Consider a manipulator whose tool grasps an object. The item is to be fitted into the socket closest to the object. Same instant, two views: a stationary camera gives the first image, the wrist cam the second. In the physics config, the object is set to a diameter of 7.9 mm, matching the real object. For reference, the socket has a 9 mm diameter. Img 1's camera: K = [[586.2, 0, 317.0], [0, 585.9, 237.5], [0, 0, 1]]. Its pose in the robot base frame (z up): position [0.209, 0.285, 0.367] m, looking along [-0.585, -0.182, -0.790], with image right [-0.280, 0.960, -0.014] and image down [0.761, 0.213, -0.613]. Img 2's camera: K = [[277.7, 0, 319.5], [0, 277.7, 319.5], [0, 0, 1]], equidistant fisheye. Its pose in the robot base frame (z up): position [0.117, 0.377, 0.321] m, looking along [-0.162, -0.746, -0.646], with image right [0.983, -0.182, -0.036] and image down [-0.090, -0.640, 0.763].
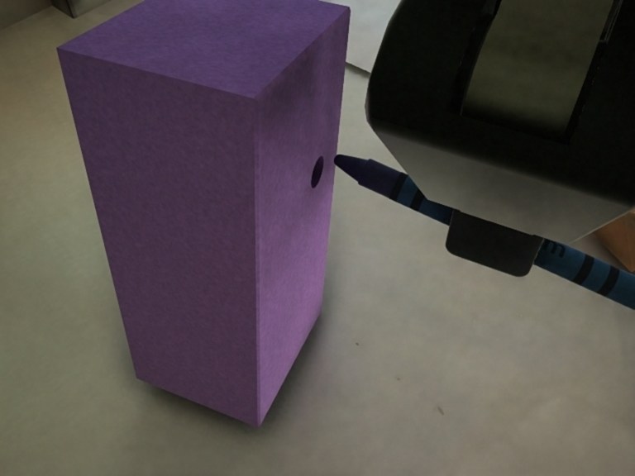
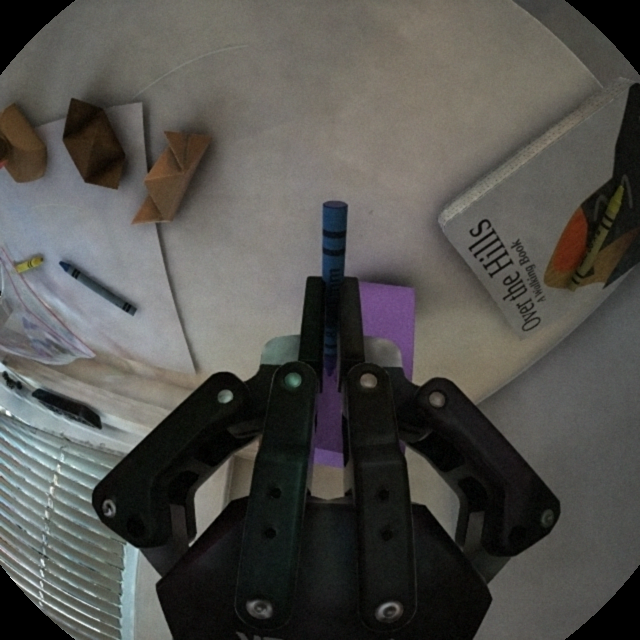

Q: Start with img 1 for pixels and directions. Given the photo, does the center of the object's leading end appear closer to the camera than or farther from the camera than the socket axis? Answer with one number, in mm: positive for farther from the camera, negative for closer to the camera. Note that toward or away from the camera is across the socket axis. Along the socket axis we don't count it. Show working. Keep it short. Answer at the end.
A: Img 1: leading end at (334, 158), socket at (317, 172)
Img 2: leading end at (329, 375), socket at (341, 376)
Let g be the gap along the axis, d the offset away from img 1's camera, and s the offset downward in img 1
s ≈ -4.9 mm
In img 1 it looks 3.5 mm out along the axis: 0.96 g + 0.27 d = 3.5
In img 2 it looks -6.2 mm across the axis (right is positive): -0.66 d + 0.75 s = -6.2
Solving: g = 2.6 mm, d = 3.8 mm
So: +3.8

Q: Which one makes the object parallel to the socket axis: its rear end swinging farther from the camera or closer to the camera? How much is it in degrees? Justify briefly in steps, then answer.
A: If it were straight, the object would be seen about 76° from end-on
It's seen about 78° from end-on
Its rear end leans 78 - 76 = 2° farther from the camera, so its leading end points closer to the camera
So: closer, 2°
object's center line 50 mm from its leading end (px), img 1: (505, 235)
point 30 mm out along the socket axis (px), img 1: (424, 202)
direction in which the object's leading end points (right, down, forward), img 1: [-0.89, -0.43, 0.17]
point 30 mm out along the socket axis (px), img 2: (340, 342)
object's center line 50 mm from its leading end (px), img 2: (332, 295)
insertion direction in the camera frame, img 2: [0.08, 0.65, 0.76]
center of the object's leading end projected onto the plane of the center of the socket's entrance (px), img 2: (329, 377)
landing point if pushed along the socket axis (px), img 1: (325, 155)

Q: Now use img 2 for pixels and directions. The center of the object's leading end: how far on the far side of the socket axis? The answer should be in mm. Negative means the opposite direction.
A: -0.2
